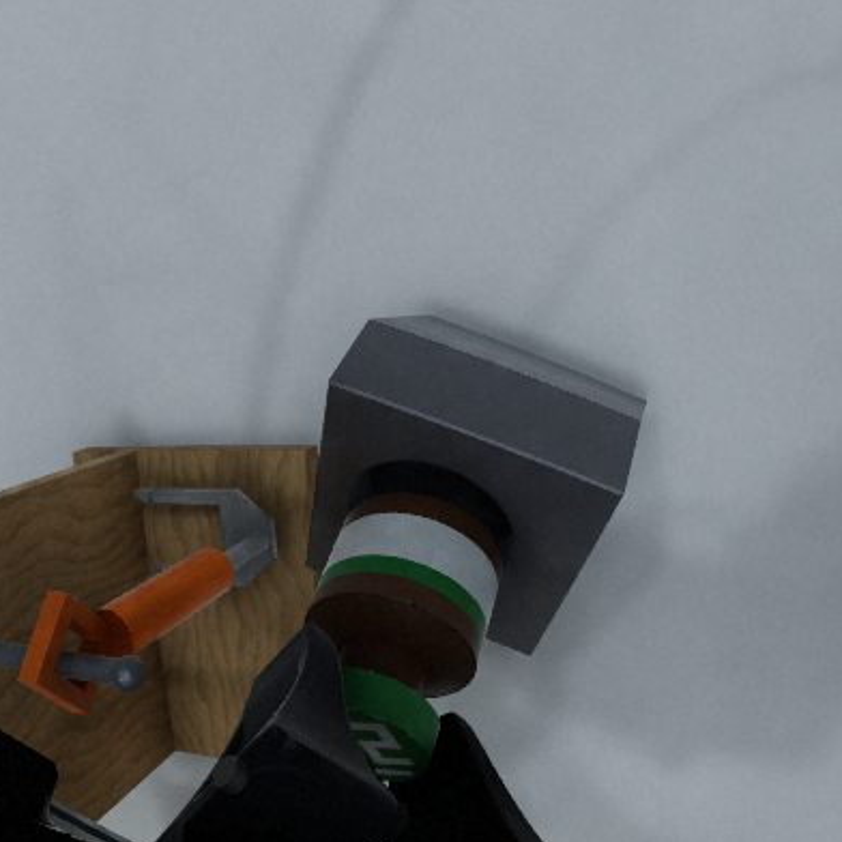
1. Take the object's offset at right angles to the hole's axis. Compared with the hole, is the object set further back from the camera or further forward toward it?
Further back
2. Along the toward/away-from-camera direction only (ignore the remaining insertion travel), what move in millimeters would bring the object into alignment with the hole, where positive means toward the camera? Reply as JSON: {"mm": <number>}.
{"mm": 4.1}
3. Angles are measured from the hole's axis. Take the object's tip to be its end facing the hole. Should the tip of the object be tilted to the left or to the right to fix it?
The tip should be tilted to the right.
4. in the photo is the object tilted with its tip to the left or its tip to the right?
left
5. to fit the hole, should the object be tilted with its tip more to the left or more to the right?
right
